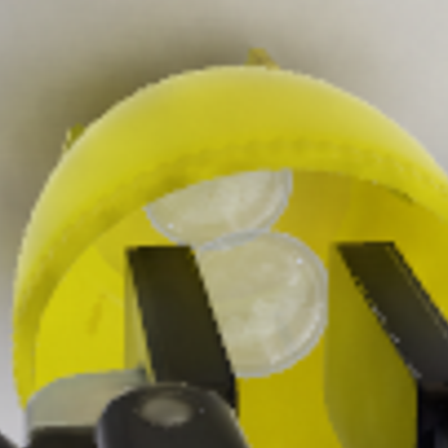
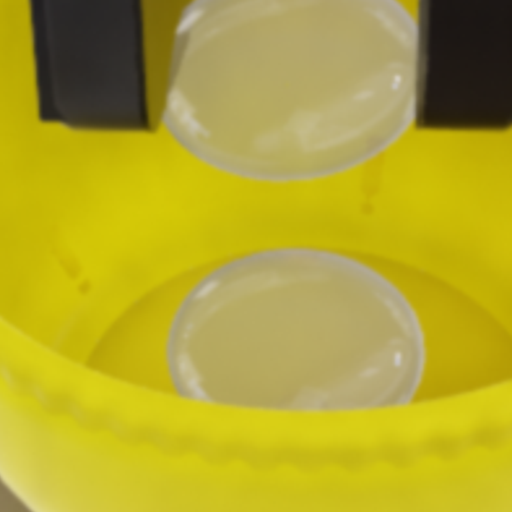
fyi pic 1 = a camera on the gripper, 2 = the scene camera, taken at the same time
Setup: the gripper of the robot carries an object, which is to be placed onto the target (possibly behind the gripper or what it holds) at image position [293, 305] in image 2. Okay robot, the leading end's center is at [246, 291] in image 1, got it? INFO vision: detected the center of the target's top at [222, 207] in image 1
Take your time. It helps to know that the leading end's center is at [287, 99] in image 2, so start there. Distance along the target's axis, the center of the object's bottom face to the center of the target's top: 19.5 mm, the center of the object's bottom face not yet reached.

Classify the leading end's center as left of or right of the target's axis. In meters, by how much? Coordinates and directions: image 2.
0.000 m
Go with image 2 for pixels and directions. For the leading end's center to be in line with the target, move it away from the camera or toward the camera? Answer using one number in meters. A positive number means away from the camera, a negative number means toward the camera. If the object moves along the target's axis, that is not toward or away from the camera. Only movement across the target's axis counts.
-0.002
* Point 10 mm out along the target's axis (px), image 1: [235, 253]
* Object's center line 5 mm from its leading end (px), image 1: [253, 318]
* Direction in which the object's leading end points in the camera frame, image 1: [-0.06, -0.51, 0.86]
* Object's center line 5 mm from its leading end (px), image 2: [286, 43]
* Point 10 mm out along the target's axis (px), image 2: [292, 212]
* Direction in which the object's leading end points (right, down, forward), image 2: [0.17, 0.71, 0.68]
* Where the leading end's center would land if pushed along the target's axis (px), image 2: [290, 289]
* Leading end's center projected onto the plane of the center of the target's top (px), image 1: [220, 197]
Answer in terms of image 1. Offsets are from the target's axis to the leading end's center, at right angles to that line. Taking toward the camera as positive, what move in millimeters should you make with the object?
-2 mm
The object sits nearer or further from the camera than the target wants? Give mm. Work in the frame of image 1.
Nearer, 2 mm.
